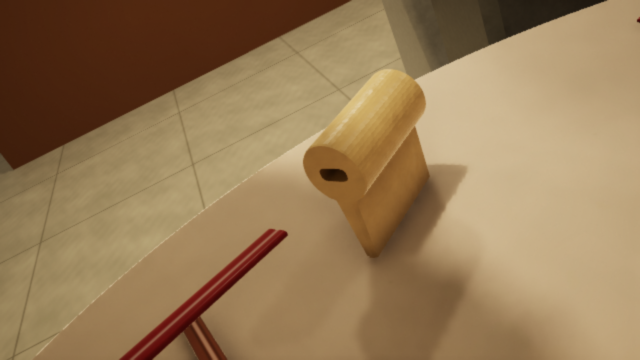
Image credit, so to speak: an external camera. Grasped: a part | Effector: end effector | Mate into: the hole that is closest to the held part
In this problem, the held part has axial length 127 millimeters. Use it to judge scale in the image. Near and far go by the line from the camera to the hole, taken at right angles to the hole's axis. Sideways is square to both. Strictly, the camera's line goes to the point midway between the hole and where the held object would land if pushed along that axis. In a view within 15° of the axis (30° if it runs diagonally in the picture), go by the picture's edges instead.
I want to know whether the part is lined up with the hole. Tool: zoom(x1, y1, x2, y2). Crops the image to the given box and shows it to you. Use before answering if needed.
zoom(120, 80, 400, 360)
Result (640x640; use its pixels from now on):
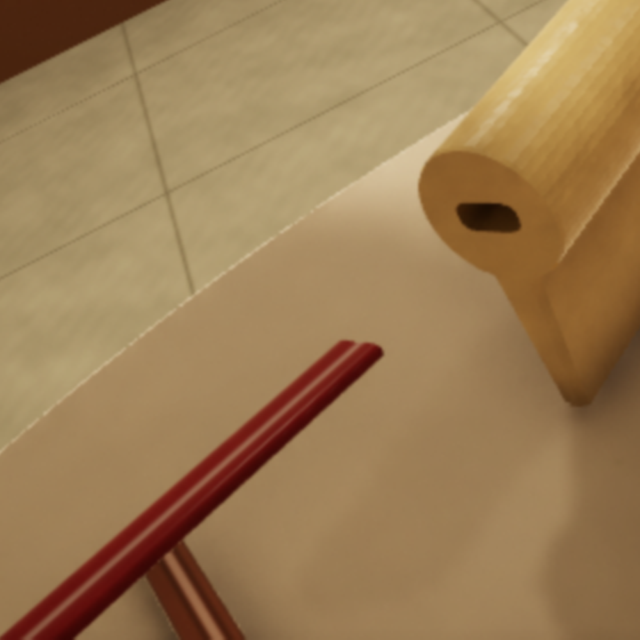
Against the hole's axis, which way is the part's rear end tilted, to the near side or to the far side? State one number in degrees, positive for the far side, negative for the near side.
-5
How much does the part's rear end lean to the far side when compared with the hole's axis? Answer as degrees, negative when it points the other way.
-5
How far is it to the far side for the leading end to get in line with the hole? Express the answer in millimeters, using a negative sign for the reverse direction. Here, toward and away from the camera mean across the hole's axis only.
+0.9
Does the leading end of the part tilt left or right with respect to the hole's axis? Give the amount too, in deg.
7° right
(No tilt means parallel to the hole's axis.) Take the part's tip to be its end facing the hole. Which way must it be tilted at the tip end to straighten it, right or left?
left
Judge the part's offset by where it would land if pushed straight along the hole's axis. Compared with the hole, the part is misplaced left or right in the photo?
Left
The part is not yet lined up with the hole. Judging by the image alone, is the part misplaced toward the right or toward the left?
Toward the left
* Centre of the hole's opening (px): (488, 217)
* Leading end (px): (360, 348)
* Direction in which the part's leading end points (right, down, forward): [0.57, -0.49, 0.66]
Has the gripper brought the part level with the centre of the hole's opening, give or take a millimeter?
No
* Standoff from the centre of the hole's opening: 23.5 mm
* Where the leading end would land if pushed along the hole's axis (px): (479, 203)
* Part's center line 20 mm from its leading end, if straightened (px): (237, 499)
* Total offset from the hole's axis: 1.9 mm
